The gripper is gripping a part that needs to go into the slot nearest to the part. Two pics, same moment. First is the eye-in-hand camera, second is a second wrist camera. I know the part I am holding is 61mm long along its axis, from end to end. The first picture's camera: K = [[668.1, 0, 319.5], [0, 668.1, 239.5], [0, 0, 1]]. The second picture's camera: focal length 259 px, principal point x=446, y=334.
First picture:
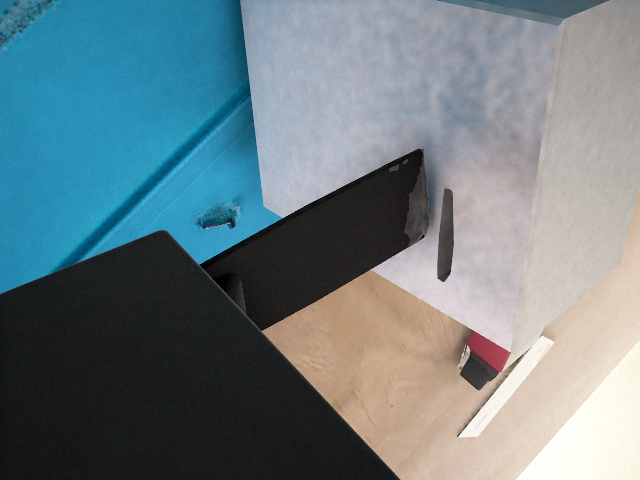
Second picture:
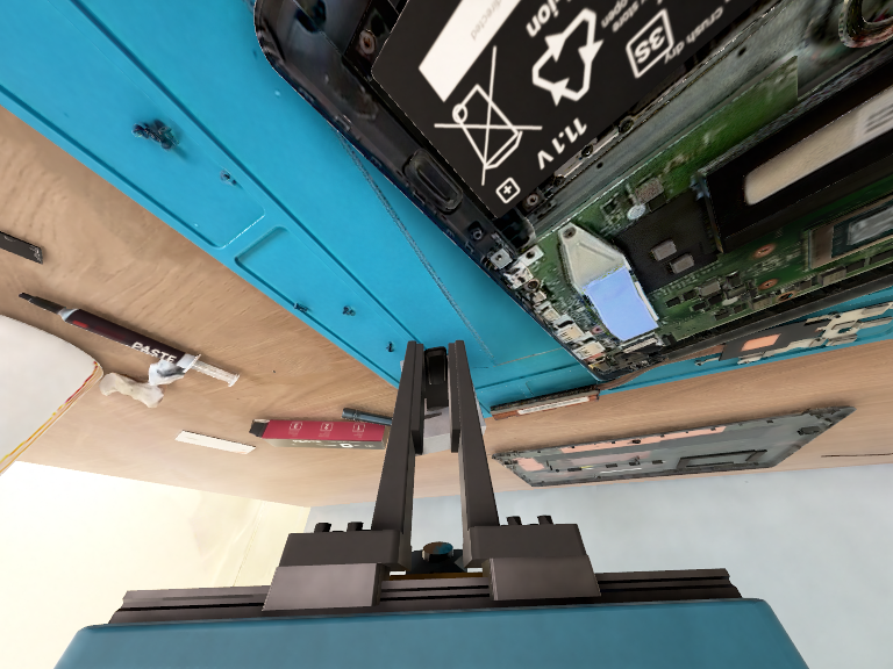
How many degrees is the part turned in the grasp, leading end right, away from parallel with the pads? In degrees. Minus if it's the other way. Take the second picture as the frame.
0.5

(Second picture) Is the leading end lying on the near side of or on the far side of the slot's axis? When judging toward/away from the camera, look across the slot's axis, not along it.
far side

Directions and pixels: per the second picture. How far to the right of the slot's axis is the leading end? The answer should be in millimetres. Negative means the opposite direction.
5.8

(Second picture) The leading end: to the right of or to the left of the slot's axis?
right

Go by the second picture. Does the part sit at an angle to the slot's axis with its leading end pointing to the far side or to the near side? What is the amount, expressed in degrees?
near side, 0.7°

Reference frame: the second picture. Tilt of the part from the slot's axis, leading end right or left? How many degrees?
right, 1.0°

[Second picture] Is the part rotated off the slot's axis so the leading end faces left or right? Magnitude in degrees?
right, 1.0°

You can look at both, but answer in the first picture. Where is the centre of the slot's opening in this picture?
x=446, y=237

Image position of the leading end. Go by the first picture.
x=428, y=193

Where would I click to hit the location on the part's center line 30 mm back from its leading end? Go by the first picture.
x=253, y=290

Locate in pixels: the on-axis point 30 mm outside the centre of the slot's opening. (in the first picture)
x=281, y=340

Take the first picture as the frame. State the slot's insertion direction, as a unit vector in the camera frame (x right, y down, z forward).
[0.75, -0.40, 0.53]

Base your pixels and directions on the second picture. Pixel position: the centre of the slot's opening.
x=429, y=416

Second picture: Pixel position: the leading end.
x=438, y=409

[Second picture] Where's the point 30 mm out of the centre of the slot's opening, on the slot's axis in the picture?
x=427, y=392

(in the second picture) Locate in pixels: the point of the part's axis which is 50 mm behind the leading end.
x=436, y=363

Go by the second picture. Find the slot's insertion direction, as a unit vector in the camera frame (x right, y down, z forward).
[-0.02, 0.65, 0.76]

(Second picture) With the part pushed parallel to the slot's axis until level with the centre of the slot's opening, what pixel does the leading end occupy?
x=438, y=409

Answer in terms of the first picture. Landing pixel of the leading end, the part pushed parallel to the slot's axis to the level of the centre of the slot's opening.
x=431, y=191
